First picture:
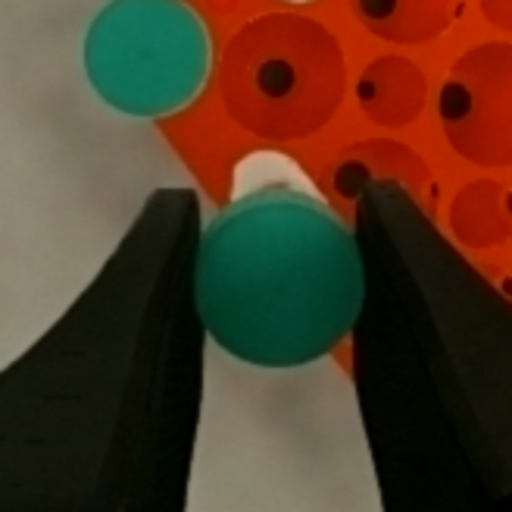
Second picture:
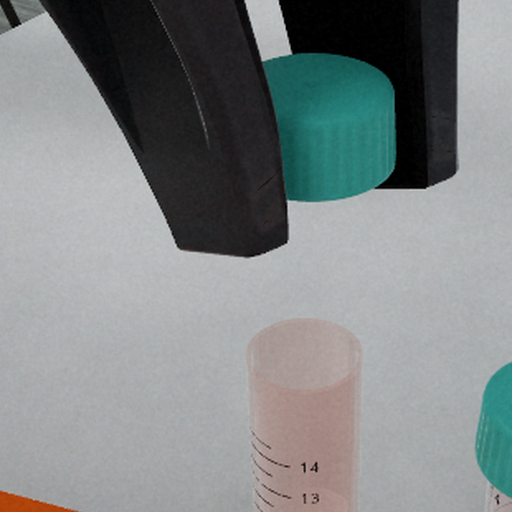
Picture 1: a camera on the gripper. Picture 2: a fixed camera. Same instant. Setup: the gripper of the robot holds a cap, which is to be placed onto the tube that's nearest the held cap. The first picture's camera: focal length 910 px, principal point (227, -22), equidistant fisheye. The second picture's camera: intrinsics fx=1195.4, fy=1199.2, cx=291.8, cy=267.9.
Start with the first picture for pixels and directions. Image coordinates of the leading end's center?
(277, 270)
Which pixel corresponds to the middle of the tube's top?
(282, 229)
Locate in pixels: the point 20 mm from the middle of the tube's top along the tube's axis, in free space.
(287, 251)
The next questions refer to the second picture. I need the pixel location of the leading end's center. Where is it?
(312, 160)
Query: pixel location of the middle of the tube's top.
(304, 353)
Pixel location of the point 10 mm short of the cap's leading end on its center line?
(312, 88)
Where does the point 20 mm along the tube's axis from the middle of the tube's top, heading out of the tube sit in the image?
(303, 235)
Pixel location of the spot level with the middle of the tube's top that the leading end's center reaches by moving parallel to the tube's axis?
(312, 347)
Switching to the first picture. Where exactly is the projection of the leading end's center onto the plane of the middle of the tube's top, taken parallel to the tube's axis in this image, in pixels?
(271, 231)
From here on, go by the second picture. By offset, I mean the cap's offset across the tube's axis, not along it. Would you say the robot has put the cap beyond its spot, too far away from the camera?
Yes
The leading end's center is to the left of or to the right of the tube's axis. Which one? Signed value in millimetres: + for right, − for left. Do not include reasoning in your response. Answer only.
1
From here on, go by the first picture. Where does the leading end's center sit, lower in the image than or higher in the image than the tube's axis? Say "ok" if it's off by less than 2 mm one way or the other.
ok
